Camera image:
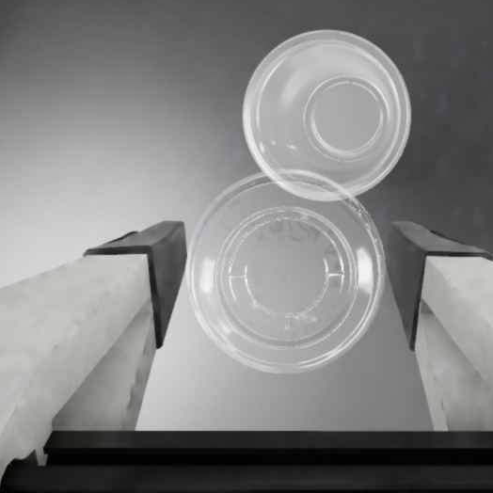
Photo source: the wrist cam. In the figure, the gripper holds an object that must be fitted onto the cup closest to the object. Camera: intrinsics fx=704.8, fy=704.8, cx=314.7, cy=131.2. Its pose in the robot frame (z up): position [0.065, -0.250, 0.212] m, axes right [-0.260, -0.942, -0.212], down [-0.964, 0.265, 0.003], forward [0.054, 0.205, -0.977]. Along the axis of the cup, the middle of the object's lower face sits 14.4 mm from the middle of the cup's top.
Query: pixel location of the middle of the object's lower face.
(286, 270)
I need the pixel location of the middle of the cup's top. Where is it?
(323, 115)
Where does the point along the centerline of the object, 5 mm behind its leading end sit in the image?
(286, 274)
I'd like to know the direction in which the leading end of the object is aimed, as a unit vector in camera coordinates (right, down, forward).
[-0.04, 0.02, 1.00]
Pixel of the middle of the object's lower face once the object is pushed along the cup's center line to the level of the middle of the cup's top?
(300, 259)
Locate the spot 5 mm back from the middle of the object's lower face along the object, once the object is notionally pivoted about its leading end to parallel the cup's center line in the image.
(280, 274)
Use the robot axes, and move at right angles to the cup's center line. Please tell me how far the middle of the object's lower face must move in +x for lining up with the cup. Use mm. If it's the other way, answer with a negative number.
34.1
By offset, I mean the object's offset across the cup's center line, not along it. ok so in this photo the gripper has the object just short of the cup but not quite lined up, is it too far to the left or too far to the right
too far to the left
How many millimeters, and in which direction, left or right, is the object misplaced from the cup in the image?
6.2 mm, left
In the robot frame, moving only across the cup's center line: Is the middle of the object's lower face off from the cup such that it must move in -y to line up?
Yes
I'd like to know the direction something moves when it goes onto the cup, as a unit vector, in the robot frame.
[0.00, 0.00, -1.00]
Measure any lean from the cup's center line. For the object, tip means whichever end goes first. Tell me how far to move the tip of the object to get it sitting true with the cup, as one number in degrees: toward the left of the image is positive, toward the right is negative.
-14°
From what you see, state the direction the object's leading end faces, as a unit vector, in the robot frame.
[0.04, 0.24, -0.97]
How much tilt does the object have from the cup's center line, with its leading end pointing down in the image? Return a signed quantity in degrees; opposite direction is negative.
1
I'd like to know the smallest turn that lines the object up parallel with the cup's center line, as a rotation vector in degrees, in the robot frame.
[-14, 3, 0]
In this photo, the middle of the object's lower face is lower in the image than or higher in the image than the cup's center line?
Lower
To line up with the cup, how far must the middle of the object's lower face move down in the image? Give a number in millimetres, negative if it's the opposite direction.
-37.1
